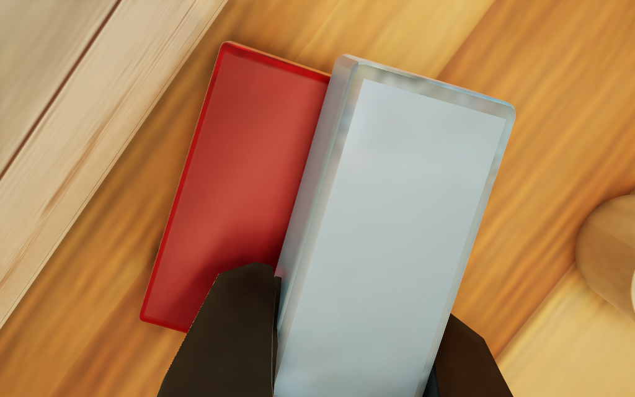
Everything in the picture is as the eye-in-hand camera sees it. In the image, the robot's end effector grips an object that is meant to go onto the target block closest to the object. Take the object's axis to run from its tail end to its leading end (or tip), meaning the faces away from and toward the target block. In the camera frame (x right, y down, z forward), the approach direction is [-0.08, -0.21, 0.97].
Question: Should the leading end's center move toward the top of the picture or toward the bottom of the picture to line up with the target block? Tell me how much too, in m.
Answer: Up, 0.0014 m
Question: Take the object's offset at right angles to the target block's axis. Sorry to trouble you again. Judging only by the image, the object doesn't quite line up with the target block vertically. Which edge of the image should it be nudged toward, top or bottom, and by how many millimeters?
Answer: Top, 1.4 mm
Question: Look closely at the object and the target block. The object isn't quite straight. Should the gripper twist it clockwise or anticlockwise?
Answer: clockwise
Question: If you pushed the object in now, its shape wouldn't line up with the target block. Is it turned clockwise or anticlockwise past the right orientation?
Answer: It's turned anticlockwise past it.
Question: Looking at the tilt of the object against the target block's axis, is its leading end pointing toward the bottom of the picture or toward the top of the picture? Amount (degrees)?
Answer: 0 degrees
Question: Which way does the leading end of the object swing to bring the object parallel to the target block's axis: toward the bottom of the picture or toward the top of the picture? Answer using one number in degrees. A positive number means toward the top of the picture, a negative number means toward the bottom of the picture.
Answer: 0
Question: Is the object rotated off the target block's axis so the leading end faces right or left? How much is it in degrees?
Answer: 0 degrees
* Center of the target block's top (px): (247, 209)
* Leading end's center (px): (361, 216)
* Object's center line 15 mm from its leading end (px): (373, 236)
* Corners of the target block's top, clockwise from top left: (219, 42), (365, 90), (272, 360), (134, 322)
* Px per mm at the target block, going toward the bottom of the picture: 4.8
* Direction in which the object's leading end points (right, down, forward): [-0.09, -0.22, 0.97]
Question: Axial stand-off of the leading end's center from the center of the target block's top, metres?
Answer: Unclear from nearly end-on: probably 0.0000 to 0.0100 m. A look from the side would help.
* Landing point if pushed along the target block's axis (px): (360, 213)
